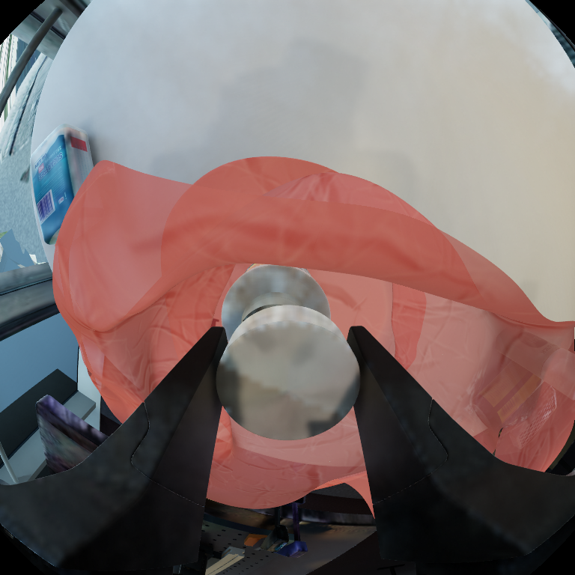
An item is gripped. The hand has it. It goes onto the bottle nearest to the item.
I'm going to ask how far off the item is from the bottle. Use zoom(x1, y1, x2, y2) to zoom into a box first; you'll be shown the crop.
zoom(190, 260, 380, 450)
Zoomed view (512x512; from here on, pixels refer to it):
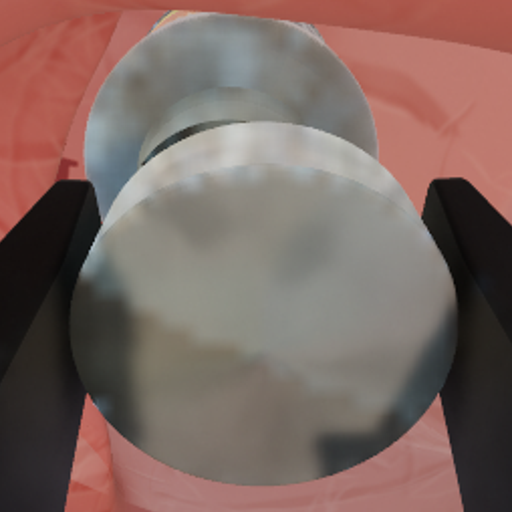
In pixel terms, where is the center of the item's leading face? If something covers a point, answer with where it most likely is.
[262, 283]
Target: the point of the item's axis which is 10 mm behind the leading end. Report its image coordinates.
[264, 328]
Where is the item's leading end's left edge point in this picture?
[96, 279]
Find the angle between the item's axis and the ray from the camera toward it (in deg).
29°
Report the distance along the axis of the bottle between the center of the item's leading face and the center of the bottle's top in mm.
26 mm
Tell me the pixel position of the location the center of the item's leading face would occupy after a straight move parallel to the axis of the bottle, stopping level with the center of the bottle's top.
[258, 202]
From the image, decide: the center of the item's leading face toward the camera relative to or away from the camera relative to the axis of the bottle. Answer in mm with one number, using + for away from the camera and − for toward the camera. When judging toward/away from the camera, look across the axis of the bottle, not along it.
-3
